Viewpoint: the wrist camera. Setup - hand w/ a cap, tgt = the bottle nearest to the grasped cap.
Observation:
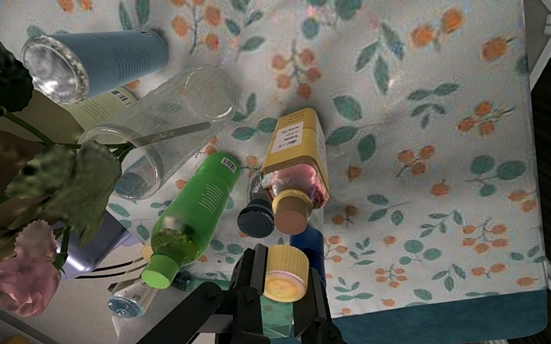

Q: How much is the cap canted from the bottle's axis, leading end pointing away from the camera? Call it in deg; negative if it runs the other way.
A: 0
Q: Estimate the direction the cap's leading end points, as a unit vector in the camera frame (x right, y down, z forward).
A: [0.16, -0.53, 0.83]
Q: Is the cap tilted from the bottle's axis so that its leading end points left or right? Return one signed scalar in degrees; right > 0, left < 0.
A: 1
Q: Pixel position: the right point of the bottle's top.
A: [307, 225]
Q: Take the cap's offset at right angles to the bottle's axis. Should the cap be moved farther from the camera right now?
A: Yes
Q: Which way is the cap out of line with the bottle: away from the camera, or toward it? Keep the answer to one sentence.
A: It is out of line toward the camera.
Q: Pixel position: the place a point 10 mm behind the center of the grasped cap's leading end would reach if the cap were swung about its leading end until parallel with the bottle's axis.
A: [283, 274]
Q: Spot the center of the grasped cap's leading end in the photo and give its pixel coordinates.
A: [285, 260]
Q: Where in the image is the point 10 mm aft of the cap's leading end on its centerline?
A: [283, 274]
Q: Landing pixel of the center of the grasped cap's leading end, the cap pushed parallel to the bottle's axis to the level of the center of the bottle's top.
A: [290, 219]
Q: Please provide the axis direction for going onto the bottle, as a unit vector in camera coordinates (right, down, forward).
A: [0.14, -0.53, 0.84]
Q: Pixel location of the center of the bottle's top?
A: [290, 223]
